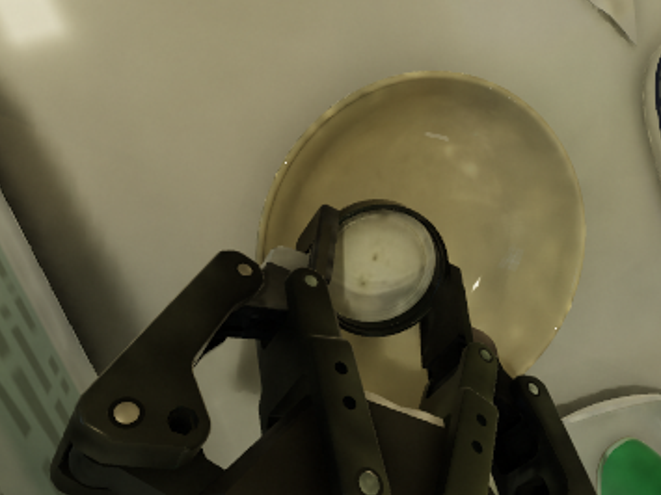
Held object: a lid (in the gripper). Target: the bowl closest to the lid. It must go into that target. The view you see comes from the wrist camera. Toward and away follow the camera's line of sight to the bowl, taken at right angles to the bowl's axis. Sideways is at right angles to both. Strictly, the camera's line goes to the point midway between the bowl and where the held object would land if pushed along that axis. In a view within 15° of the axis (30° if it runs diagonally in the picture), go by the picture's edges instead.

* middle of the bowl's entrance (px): x=438, y=256
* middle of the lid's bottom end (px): x=374, y=263
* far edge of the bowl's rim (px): x=557, y=325
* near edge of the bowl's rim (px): x=287, y=169
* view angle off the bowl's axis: 27 degrees
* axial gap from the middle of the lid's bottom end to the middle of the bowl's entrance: 5 mm
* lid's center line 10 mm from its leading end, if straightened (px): x=382, y=268
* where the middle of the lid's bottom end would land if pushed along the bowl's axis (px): x=370, y=260
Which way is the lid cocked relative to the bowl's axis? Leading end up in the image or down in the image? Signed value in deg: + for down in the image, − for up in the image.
-6
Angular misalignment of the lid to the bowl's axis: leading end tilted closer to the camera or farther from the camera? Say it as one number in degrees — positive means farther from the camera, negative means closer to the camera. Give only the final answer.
3
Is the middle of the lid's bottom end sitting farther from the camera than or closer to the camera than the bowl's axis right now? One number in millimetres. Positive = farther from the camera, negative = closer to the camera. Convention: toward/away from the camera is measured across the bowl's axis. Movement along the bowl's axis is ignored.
-25
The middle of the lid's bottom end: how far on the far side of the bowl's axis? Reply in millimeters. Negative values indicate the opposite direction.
-25
